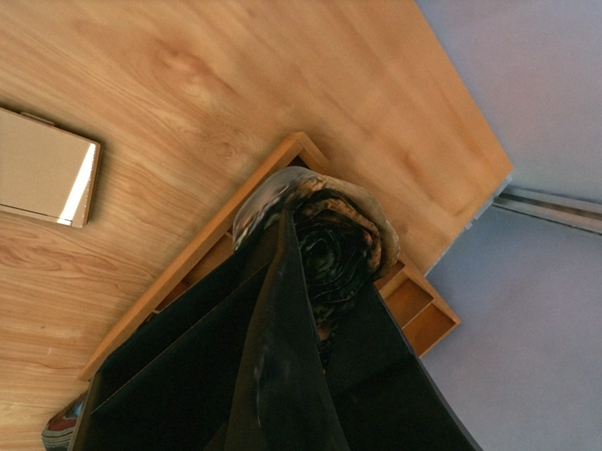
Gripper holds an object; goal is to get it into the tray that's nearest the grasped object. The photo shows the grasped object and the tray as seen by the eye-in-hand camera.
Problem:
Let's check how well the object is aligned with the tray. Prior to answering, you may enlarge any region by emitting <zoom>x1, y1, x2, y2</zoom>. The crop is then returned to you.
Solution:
<zoom>180, 0, 440, 260</zoom>
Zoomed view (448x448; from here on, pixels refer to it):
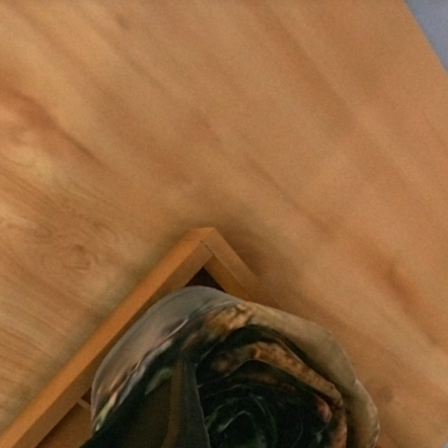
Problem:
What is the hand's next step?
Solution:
Move the object 8 mm right. Then slide it straight in.
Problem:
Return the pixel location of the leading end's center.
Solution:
(196,388)
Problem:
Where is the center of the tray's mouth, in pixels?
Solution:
(210,386)
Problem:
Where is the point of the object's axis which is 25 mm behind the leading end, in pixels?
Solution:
(212,411)
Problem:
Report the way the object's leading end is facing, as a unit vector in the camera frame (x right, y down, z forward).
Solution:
[-0.29, -0.36, 0.89]
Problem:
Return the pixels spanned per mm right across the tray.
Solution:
2.1
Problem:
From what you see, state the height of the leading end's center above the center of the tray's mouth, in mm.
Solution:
3
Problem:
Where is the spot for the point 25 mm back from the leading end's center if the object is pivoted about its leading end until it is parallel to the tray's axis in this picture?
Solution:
(212,412)
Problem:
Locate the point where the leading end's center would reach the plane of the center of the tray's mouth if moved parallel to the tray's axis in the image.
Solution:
(194,385)
